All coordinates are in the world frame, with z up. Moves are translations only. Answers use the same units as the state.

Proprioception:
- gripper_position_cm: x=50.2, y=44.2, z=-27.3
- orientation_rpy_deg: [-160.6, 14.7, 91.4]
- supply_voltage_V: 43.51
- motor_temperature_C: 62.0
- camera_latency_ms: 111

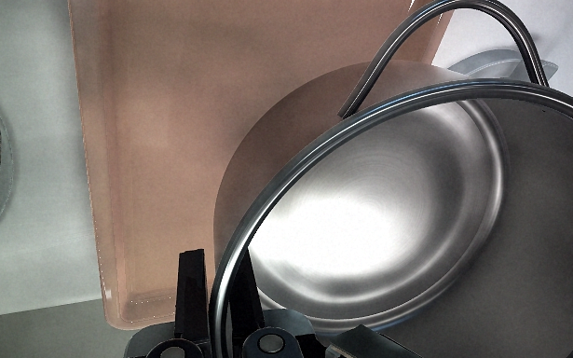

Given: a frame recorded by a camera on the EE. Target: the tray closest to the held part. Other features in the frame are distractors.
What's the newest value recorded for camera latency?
111 ms
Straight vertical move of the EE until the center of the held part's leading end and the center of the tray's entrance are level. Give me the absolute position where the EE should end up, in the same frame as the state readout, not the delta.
x=50.2, y=44.2, z=-32.6
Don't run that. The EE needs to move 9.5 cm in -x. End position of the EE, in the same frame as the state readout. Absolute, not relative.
x=40.7, y=44.2, z=-27.3
